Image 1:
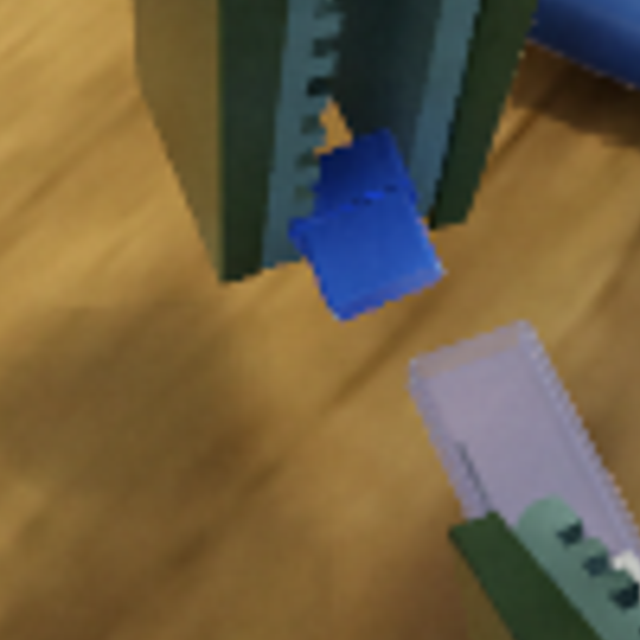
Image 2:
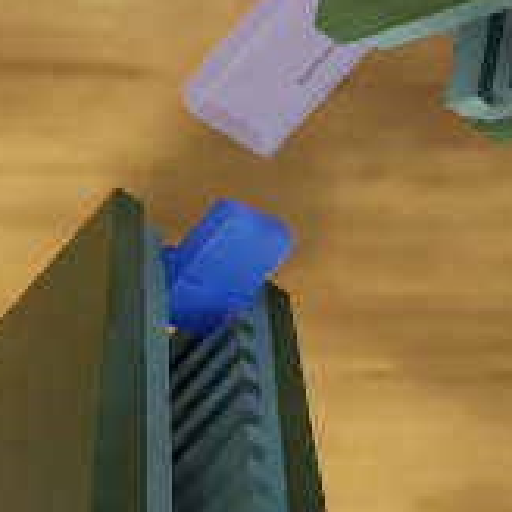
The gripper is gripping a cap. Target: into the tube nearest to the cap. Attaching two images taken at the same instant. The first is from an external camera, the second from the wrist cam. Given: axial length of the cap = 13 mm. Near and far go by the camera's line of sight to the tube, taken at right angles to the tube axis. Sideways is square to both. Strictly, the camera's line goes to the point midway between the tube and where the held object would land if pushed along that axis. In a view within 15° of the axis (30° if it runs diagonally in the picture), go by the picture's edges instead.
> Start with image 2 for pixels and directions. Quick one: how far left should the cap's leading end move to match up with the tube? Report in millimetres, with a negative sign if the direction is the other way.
8.8
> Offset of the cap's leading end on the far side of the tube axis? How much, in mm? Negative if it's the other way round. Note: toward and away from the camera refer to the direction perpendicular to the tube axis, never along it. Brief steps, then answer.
Image 2: leading end at [258, 218], tube at [224, 120]
Image 1: leading end at [387, 294], tube at [467, 353]
Let g be the gap along the axis, d the offset away from image 2's camera, and s the offset to the right in image 2
s ≈ 8.8 mm
In image 2 it looks 4.3 mm out along the axis: 0.91 g - 0.41 d + 0.01 s = 4.3
In image 1 it looks -3.5 mm across the axis (right is positive): -0.75 d - 0.66 s = -3.5
Solving: g = 3.2 mm, d = -3.1 mm
Final answer: -3.1
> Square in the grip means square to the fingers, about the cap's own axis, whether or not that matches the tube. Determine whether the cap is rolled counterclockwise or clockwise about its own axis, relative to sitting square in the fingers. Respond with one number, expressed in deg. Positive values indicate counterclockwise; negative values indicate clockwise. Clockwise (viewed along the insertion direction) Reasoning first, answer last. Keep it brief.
Across its leading end, its midline runs from [251, 205] to [265, 230]
Square in the fingers, that would run from [256, 208] to [260, 228]
So it's rolled about 21° clockwise
Final answer: -21
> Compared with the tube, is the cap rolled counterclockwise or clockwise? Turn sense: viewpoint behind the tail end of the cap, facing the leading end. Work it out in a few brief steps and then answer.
Across its leading end, its midline runs from [251, 205] to [265, 230]
Matched to the tube, that would run from [254, 207] to [262, 229]
So it's rolled about 13° clockwise
Final answer: clockwise
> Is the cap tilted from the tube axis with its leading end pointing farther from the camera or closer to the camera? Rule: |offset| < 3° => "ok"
farther
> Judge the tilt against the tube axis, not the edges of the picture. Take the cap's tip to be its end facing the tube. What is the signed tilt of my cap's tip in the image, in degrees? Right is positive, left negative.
-3°
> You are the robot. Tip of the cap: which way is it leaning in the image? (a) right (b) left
b
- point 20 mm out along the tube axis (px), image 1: [377, 171]
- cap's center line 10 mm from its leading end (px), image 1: [343, 190]
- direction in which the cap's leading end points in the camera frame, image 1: [0.32, 0.78, -0.53]
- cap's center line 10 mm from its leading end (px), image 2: [194, 294]
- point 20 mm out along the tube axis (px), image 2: [99, 257]
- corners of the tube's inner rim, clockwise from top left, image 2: [185, 87], [257, 129], [264, 153], [190, 111]
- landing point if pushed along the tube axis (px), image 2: [280, 195]
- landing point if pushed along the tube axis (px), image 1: [403, 327]
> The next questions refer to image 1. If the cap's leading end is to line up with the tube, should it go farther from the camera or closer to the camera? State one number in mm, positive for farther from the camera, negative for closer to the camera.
8.5
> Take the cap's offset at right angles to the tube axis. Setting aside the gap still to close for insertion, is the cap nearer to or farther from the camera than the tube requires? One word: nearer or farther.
nearer
